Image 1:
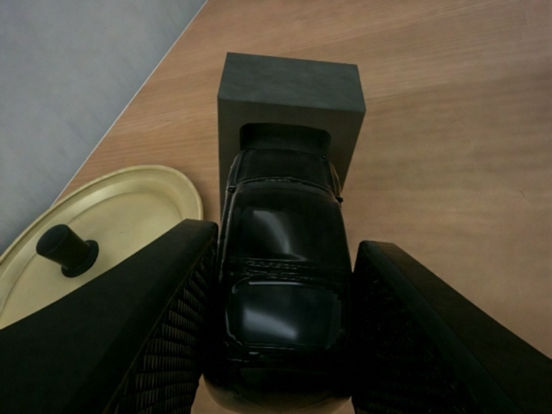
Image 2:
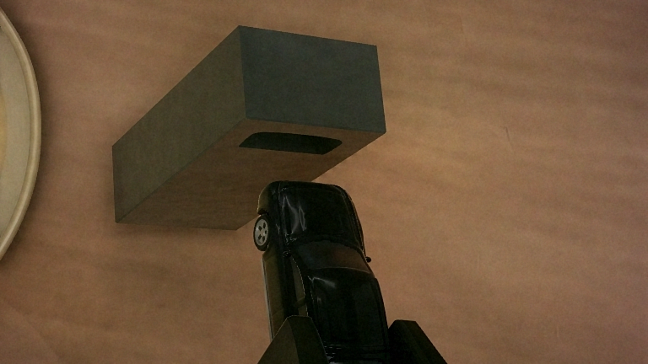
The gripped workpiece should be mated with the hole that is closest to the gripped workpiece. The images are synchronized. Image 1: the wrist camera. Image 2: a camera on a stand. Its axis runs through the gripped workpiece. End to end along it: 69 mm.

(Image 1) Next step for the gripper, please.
Swing the gripped workpiece's rear end 5.4° farther from the camera, pivoting on its leading end. Shift the gripped workpiece 5 mm farther from the camera. Then push it straight in.
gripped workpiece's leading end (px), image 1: (283, 158)
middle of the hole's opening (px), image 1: (284, 141)
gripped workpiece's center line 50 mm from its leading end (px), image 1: (280, 311)
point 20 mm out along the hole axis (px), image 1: (283, 186)
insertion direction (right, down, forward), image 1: [0.03, -0.74, 0.67]
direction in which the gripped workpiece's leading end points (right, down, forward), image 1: [0.03, -0.68, 0.74]
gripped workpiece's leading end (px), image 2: (303, 183)
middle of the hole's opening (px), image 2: (292, 142)
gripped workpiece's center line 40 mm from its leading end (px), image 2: (323, 324)
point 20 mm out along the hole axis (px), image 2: (298, 211)
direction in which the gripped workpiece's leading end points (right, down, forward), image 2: [-0.13, -0.91, 0.38]
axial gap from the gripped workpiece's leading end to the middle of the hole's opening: 14 mm
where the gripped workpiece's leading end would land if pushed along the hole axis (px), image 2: (299, 136)
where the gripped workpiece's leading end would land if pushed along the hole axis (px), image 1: (284, 128)
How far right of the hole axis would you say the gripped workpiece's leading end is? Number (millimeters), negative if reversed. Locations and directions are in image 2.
2
